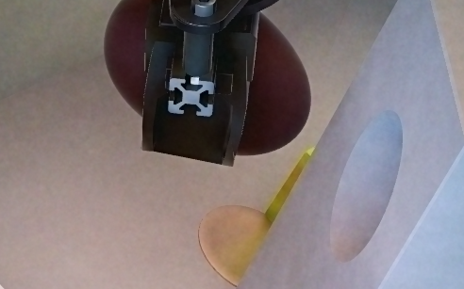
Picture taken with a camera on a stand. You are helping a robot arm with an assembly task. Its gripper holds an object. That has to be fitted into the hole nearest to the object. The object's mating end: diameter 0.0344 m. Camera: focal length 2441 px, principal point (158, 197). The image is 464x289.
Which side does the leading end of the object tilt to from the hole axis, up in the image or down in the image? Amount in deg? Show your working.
Leading end at (298, 125)
50 mm back along its center line: (145, 30)
If it were straight, that would be at (119, 63)
The difference has a component of 39.9 px up in the image
At about 3.99 px/mm, that's 39.9 / 3.99 = 10.0 mm
Its tail end leans asin(10.0 / 50) = 12° that way, so its leading end points down in the image
Answer: 12 degrees down
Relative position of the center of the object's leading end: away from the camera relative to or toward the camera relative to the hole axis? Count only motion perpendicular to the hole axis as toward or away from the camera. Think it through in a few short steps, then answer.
Leading end at (298, 125), hole at (365, 186)
Gap along the axis ≈ 13.2 mm
Pushed straight in, it lands at (344, 141)
Its miss has a component of 34.3 px away from the camera
Scale that way ≈ 1.29 px/mm
Offset = 34.3 / 1.29 = 26.6 mm
Answer: away
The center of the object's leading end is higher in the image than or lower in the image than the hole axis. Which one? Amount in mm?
9.0 mm higher
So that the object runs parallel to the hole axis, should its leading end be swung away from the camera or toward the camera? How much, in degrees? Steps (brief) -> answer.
If it were straight, the object would be seen about 73° from end-on
It's seen about 64° from end-on
Its tail end leans 73 - 64 = 9° toward the camera, so its leading end points away from the camera
Answer: 9 degrees toward
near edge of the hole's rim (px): (391, 195)
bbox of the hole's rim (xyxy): [330, 110, 402, 262]
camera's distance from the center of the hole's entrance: 60.8 cm
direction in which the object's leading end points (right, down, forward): [0.78, 0.46, 0.41]
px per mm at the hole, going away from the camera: 1.3
